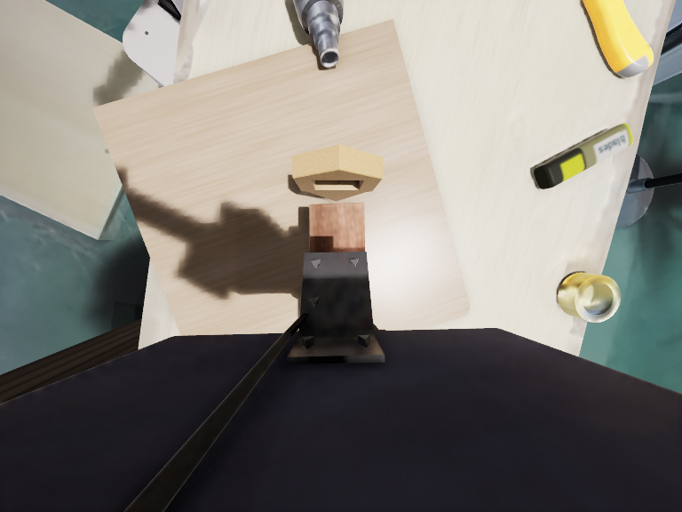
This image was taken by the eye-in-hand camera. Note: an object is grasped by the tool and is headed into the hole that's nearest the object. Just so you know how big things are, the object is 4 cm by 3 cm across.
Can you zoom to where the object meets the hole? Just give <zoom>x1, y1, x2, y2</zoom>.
<zoom>280, 150, 410, 280</zoom>
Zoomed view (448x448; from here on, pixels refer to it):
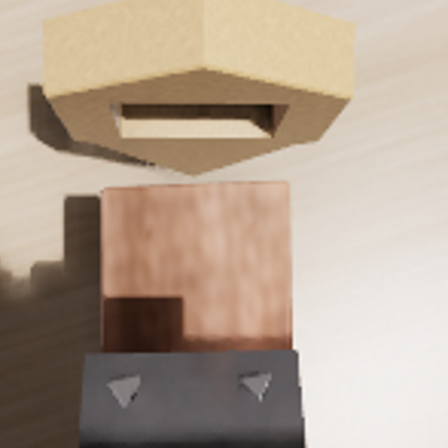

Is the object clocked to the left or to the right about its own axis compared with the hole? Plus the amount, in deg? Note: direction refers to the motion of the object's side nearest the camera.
7.6° left

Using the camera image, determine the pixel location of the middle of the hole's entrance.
[198, 122]

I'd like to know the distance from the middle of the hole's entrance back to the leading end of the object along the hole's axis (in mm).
21.1

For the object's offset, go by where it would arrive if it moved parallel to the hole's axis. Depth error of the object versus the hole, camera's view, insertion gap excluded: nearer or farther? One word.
nearer

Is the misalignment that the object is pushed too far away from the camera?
No

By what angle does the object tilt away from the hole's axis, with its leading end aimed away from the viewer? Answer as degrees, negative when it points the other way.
6.2

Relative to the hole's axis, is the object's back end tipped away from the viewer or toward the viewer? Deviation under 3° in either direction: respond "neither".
Toward

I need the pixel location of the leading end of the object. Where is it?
[201, 201]

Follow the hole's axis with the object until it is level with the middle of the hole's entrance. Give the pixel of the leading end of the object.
[201, 107]

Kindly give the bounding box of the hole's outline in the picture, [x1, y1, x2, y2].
[109, 103, 290, 138]

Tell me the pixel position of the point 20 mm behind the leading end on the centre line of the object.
[202, 288]
